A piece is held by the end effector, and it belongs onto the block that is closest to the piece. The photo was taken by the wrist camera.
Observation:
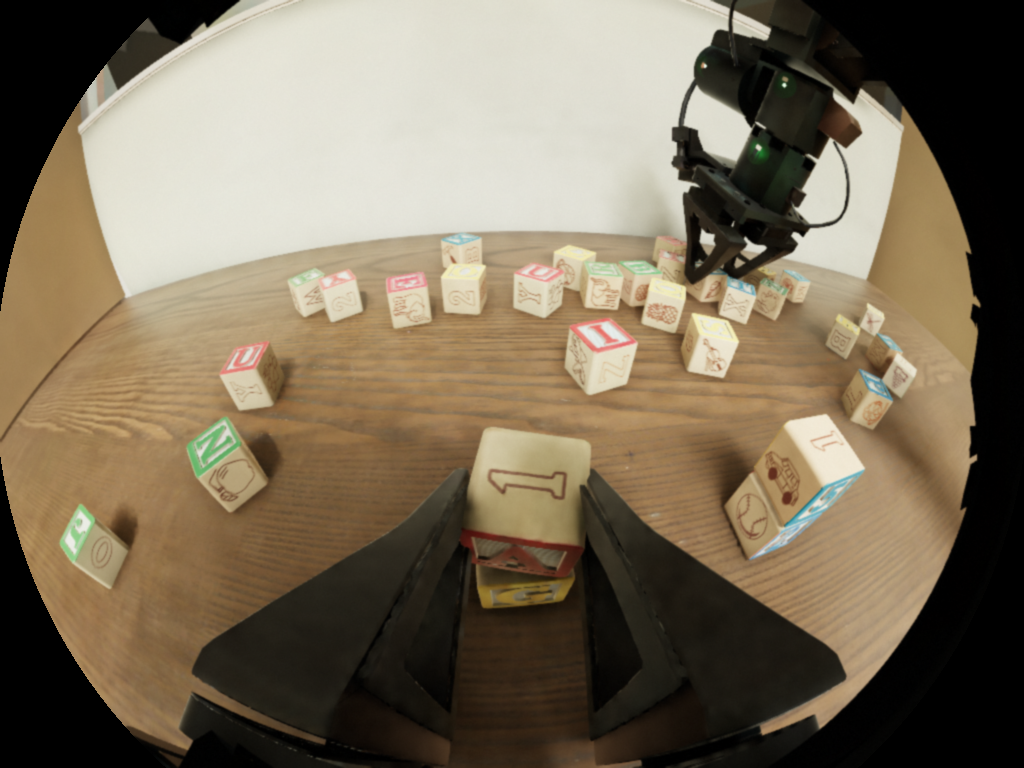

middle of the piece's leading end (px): [524, 526]
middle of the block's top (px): [522, 539]
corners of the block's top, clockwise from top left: [474, 501], [558, 495], [575, 578], [478, 587]
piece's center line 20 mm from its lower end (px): [527, 499]
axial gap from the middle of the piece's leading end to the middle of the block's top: 4.0 mm
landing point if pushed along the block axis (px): [523, 532]
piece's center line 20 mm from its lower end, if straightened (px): [527, 494]
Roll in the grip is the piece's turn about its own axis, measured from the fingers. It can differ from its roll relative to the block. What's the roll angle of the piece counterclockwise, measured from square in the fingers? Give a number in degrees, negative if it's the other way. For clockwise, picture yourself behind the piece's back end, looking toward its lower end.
-9
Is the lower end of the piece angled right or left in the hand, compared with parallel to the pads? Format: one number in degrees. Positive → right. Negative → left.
-3
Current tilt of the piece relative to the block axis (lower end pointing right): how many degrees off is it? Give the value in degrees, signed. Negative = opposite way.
-1
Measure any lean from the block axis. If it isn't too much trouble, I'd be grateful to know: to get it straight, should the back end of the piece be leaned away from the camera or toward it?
Away
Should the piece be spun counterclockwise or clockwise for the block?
Counterclockwise
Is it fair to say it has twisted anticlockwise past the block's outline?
No
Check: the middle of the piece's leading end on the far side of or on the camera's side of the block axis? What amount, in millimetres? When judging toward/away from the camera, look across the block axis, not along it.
2.7 mm to the far side
